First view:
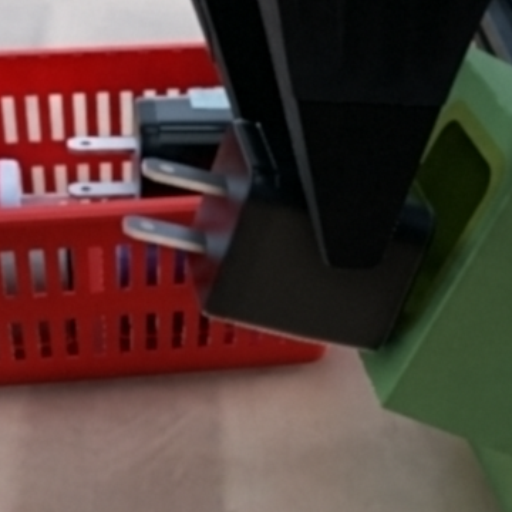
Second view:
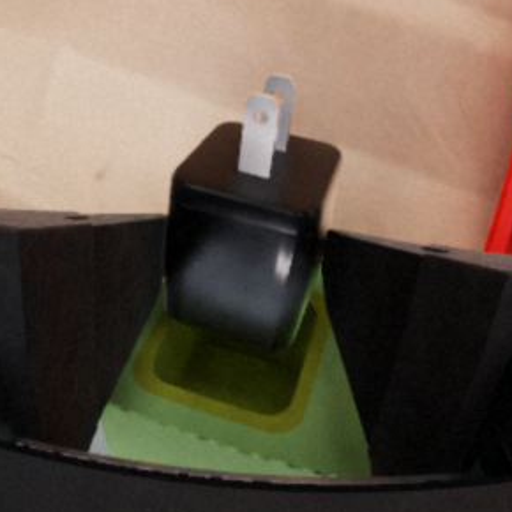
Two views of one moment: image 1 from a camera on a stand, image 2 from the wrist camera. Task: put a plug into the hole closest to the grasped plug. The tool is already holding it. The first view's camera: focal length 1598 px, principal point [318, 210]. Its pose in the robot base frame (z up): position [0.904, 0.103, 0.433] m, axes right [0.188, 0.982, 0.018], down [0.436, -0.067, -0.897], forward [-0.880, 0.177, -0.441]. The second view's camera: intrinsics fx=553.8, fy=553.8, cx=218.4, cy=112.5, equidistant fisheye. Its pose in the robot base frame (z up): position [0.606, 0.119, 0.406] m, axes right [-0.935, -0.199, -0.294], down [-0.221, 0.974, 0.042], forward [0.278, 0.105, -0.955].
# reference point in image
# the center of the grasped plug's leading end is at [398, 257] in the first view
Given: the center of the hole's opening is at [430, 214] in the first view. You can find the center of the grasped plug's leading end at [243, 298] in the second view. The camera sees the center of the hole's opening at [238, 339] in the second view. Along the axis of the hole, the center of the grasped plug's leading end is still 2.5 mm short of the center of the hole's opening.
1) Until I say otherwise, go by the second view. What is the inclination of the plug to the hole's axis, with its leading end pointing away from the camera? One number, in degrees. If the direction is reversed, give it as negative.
-9
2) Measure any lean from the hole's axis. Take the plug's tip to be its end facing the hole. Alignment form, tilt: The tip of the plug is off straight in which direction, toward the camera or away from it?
The tip is off straight by 9° toward the camera.
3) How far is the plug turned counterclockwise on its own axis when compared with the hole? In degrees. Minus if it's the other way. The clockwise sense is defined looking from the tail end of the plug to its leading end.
-1
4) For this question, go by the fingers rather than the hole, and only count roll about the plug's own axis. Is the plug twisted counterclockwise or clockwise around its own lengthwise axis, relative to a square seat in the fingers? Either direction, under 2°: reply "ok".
Clockwise
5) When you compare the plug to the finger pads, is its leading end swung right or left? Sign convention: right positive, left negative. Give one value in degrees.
-1
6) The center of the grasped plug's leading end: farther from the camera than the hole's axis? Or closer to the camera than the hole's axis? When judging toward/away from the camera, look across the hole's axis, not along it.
Farther
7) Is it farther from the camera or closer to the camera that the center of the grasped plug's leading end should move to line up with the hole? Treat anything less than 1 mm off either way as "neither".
Closer
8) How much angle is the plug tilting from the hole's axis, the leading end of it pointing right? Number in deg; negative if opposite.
-2
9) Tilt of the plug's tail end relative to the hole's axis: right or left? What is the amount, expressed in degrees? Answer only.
2° right
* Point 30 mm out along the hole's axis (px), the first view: [302, 159]
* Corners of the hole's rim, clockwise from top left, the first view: [451, 111], [497, 175], [408, 322], [371, 248]
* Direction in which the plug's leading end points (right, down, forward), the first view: [0.92, 0.22, 0.32]
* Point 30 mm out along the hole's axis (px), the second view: [248, 255]
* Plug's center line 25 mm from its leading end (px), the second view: [255, 215]
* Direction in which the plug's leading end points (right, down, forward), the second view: [-0.08, 0.91, 0.40]
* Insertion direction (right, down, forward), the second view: [-0.04, 0.84, 0.54]
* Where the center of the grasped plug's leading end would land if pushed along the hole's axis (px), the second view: [242, 305]
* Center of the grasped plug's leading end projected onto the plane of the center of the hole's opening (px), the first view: [408, 261]
